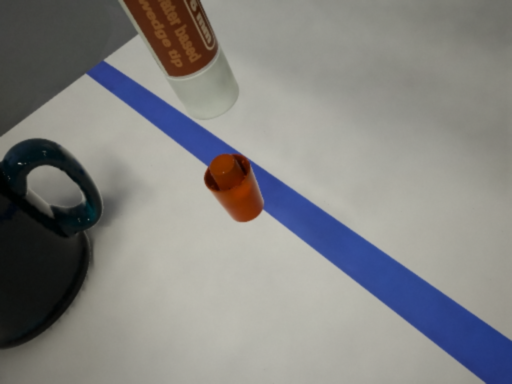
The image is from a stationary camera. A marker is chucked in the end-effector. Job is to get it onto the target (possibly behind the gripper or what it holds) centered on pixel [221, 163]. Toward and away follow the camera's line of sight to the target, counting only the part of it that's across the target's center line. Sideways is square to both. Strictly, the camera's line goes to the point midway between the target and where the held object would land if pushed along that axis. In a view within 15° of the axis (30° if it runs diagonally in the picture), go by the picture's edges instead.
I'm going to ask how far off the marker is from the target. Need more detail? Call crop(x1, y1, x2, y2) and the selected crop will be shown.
crop(100, 0, 340, 240)
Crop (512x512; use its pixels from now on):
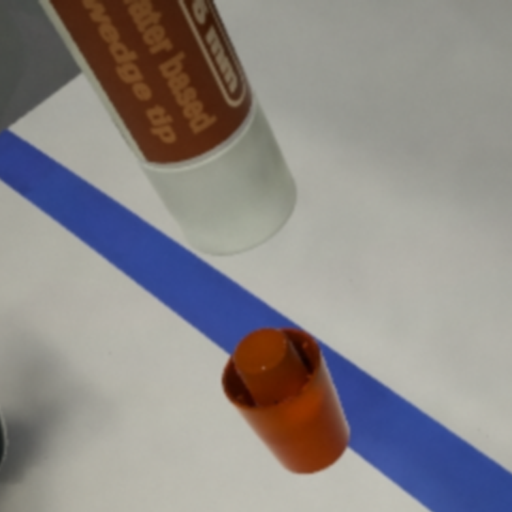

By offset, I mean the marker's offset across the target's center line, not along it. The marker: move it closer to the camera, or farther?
Farther

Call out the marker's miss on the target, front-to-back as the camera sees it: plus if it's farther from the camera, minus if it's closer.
-3.8 mm

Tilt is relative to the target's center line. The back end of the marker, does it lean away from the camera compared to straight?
No

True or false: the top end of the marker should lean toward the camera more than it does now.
False

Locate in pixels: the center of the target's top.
(259, 347)

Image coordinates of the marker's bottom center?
(239, 208)

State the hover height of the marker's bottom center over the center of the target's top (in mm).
29.5 mm

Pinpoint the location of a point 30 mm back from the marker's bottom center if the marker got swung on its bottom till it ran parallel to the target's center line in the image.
(144, 17)

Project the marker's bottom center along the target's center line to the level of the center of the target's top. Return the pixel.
(305, 342)

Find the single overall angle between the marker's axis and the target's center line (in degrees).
5°

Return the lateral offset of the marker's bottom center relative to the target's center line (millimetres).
8.1 mm
